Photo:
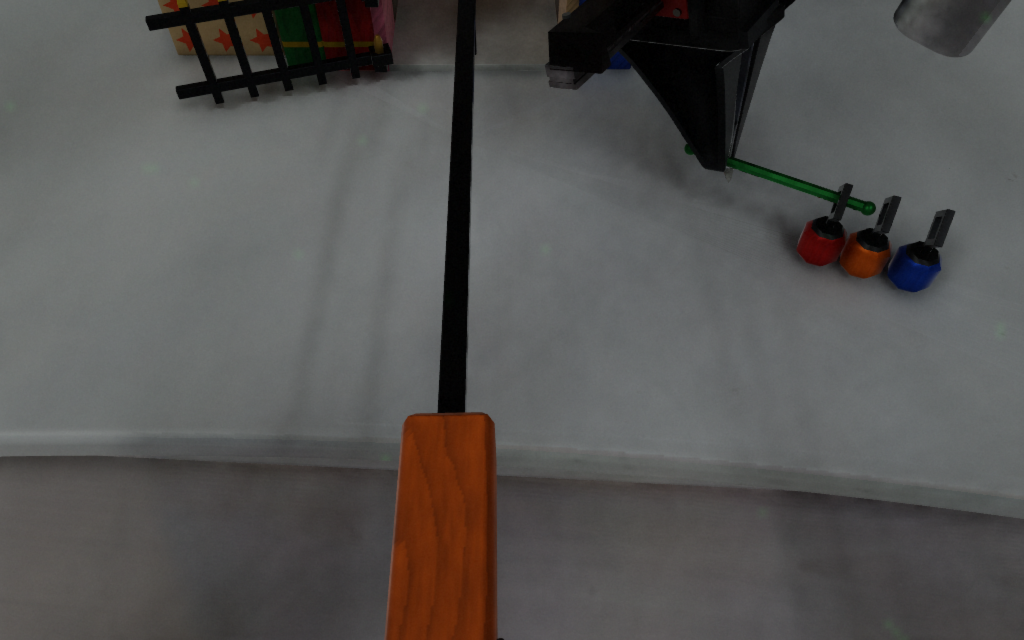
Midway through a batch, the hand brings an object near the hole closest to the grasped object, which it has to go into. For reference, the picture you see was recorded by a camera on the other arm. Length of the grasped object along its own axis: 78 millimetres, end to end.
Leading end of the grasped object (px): (875, 210)
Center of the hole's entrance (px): (882, 214)
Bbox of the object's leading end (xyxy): [872, 204, 878, 216]
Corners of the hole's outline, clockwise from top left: (884, 204), (889, 202), (881, 224), (876, 225)
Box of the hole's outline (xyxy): [876, 202, 889, 225]
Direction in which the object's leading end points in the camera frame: [0.82, 0.40, -0.41]
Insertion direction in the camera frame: [0.93, 0.30, -0.22]
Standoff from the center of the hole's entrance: 4 mm
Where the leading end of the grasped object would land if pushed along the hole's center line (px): (885, 213)
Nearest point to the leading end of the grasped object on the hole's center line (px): (873, 211)

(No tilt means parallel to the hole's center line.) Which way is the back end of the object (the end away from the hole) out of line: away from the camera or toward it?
Away from the camera

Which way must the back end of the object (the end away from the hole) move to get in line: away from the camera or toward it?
Toward it

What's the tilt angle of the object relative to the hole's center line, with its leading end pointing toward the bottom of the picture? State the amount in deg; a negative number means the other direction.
4

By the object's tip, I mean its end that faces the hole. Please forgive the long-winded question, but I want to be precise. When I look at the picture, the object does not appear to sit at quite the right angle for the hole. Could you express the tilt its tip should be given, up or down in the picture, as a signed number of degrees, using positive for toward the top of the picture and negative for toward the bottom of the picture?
+4°
